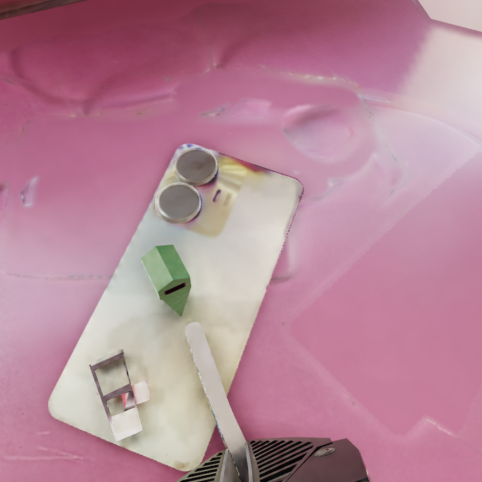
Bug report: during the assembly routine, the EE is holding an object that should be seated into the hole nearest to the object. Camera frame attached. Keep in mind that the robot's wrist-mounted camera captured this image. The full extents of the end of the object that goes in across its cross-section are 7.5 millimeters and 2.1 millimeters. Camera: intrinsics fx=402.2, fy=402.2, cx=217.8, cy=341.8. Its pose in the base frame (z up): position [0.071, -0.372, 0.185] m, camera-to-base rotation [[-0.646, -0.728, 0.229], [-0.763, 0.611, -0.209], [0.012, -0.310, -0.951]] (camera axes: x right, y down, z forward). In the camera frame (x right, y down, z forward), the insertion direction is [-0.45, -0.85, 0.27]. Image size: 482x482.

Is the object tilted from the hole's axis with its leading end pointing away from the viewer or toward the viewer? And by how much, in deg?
5° toward

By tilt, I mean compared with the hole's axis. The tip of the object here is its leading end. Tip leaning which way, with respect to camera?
Toward the camera.

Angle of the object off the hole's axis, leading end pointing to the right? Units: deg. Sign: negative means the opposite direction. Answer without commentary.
7
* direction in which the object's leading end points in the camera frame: [-0.34, -0.92, 0.18]
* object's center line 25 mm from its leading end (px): [212, 380]

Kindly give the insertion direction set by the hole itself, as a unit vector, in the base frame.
[0.97, -0.23, 0.00]
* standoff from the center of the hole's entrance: 16 mm
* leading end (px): [191, 323]

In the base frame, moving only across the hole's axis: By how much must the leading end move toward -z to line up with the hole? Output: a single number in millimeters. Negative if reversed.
-2

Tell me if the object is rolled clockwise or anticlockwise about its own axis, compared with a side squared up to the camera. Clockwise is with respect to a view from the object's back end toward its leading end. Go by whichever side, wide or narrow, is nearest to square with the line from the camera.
clockwise
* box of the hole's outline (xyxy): [164, 282, 185, 295]
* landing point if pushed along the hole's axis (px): [175, 291]

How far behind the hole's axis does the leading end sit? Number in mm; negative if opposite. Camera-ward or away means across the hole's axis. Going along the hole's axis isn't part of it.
2

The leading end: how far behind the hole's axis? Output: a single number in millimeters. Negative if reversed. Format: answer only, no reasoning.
2

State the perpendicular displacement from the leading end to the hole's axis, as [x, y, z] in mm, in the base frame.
[-0.1, -0.2, 2.4]

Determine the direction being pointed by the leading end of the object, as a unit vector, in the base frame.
[0.93, -0.34, 0.11]
